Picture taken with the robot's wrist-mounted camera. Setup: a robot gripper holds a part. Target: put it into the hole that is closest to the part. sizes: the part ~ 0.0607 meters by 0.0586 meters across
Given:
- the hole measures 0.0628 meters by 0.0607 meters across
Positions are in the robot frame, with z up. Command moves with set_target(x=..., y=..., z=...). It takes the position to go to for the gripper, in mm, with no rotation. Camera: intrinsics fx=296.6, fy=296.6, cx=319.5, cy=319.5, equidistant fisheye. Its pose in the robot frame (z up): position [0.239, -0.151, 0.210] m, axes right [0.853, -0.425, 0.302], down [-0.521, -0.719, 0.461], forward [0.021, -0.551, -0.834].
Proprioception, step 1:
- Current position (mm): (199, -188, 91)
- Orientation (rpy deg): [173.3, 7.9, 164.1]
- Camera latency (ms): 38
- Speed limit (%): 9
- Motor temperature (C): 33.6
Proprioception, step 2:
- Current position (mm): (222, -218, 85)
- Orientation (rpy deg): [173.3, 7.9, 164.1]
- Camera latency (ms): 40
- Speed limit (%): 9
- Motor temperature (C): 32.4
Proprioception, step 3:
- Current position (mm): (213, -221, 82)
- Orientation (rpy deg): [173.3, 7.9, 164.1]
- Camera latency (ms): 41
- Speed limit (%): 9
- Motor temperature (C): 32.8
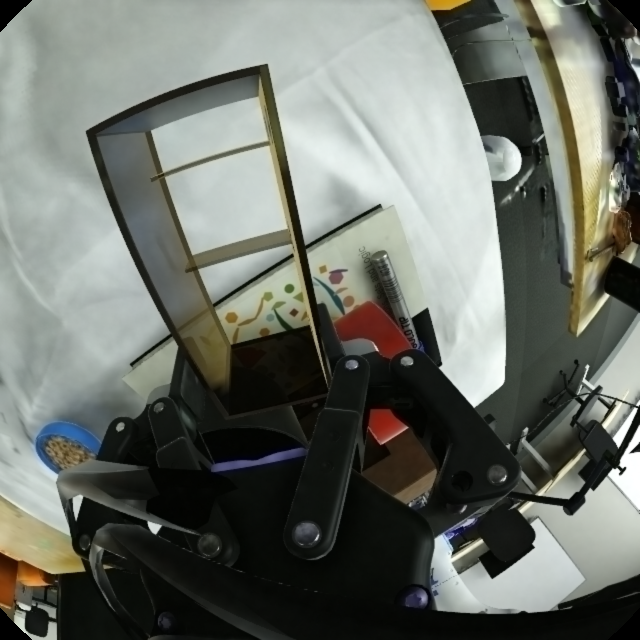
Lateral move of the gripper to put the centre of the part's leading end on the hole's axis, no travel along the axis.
set_target(x=213, y=-221, z=69)

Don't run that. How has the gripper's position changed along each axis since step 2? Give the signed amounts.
(-9, -3, -3)
